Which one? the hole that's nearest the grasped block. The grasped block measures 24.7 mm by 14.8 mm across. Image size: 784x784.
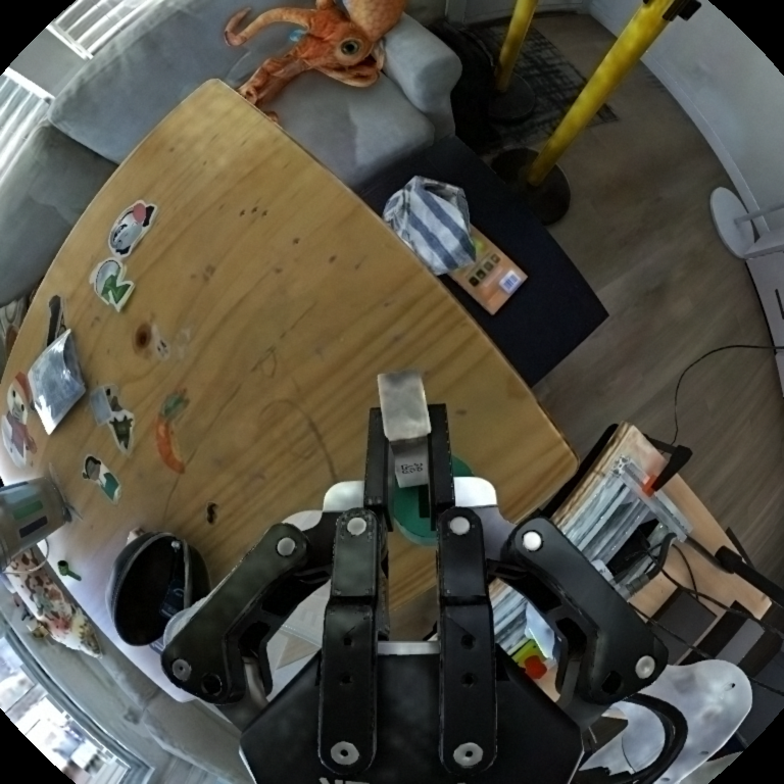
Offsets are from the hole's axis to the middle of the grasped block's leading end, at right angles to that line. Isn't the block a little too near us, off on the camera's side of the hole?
No
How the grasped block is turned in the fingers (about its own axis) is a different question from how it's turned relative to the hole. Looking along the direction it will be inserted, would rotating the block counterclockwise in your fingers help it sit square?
No
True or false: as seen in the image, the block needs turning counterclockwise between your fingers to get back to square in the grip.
False
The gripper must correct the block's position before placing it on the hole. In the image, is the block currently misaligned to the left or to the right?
To the left
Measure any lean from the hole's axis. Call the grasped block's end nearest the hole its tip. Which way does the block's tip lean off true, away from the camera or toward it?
Away
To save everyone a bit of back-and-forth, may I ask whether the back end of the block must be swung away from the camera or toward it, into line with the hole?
Away
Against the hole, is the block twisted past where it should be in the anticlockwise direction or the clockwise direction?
anticlockwise
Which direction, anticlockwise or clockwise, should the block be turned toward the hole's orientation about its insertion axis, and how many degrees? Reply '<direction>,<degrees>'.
clockwise,7
